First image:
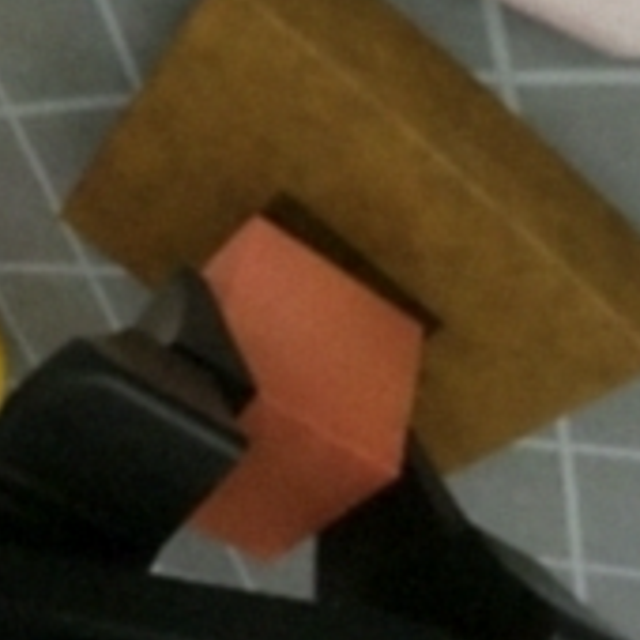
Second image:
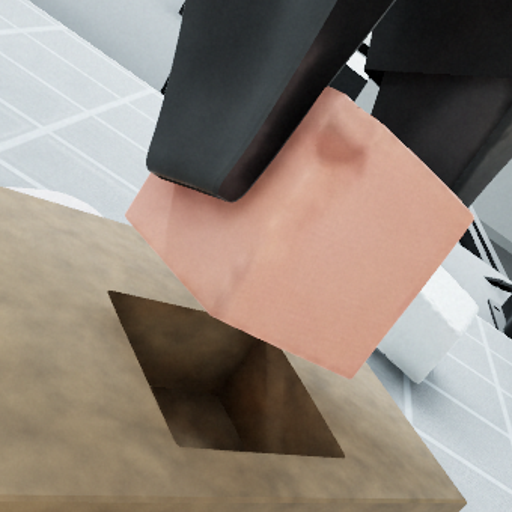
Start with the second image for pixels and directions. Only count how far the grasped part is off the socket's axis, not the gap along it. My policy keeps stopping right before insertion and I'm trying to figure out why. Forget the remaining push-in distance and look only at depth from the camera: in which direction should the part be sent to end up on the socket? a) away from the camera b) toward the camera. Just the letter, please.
b
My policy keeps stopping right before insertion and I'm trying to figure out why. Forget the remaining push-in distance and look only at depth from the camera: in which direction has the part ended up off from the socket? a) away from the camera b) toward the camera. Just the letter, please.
a
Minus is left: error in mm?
-6.1 mm
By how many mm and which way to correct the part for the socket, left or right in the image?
6.1 mm right
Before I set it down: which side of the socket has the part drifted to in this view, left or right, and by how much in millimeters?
Left, 6.1 millimeters
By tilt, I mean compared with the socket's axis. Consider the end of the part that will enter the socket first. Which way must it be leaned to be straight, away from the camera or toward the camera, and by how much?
Away from the camera, 14°
